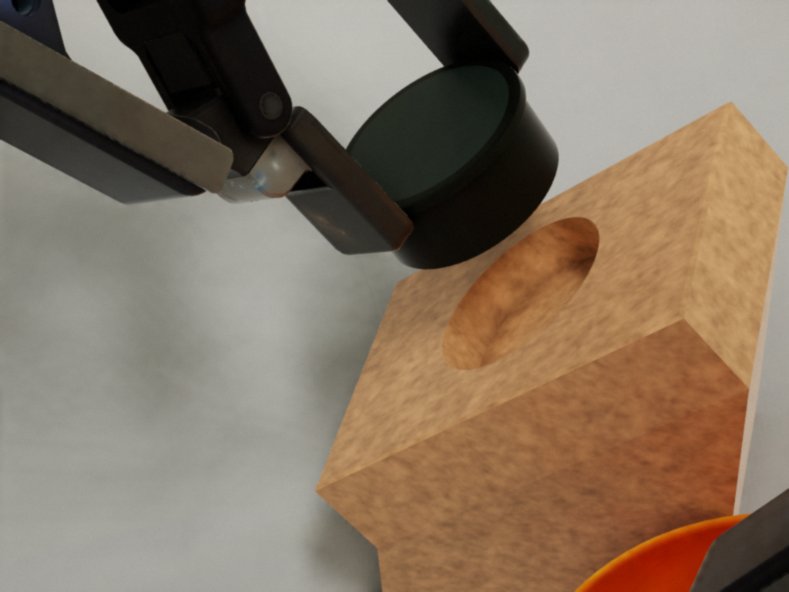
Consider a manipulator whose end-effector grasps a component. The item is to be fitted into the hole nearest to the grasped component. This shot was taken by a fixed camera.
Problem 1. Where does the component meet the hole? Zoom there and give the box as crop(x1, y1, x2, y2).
crop(310, 20, 750, 460)
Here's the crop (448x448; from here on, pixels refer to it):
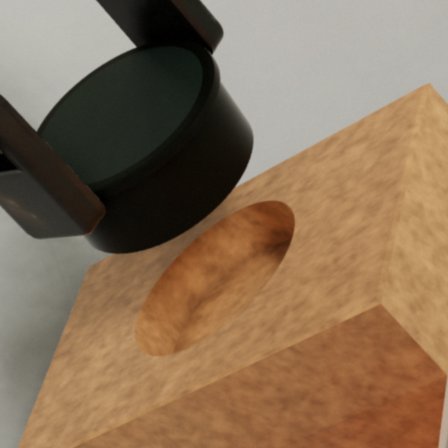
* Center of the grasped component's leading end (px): (165, 179)
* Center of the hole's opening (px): (213, 277)
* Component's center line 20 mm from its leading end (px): (118, 115)
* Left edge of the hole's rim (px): (138, 348)
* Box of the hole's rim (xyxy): [135, 200, 294, 355]
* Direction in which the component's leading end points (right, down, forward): [0.53, 0.65, 0.54]
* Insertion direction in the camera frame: [0.66, 0.66, 0.36]
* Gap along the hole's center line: 18.7 mm
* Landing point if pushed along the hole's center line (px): (220, 236)
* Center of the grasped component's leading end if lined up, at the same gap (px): (156, 218)
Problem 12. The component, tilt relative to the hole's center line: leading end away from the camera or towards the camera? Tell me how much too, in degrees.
Away, 11°
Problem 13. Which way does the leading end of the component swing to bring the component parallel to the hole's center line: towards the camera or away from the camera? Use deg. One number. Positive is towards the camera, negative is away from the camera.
11
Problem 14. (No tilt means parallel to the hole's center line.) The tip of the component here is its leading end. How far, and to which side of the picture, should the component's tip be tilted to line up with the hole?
6° to the right
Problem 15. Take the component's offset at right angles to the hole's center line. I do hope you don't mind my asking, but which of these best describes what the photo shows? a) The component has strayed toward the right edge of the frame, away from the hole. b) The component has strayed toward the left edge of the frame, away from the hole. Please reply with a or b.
a
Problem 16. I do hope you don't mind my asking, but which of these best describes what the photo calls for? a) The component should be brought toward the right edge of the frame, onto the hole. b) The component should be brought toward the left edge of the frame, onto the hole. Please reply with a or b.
b
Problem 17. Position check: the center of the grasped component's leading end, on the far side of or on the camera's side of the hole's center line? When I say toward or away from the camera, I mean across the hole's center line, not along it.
Far side
